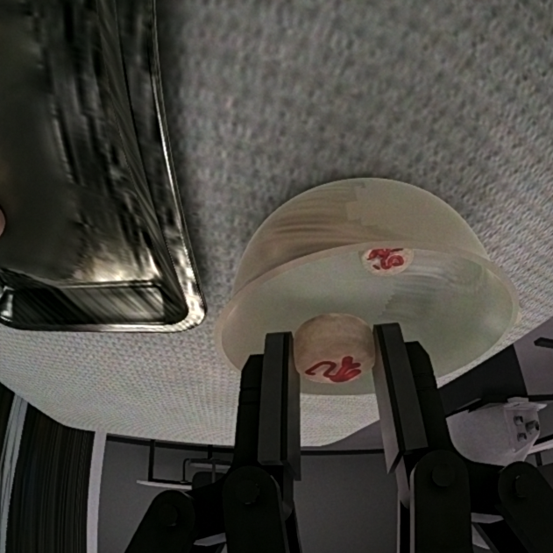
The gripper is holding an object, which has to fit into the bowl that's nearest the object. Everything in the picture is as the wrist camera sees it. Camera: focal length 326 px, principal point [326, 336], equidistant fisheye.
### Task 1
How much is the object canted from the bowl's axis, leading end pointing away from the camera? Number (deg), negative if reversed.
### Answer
7
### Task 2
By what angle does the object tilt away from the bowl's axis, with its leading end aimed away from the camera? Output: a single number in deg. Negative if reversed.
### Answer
7
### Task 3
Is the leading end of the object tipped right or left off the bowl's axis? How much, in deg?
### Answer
left, 1°
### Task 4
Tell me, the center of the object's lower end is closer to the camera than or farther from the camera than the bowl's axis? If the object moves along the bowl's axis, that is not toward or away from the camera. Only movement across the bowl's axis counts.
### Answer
closer
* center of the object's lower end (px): [333, 335]
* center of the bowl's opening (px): [370, 349]
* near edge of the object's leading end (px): [327, 311]
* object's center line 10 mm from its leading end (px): [335, 363]
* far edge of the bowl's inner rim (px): [370, 393]
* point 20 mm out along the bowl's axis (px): [376, 397]
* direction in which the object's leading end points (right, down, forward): [-0.05, -0.81, 0.58]
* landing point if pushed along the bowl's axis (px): [331, 314]
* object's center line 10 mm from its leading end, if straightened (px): [335, 365]
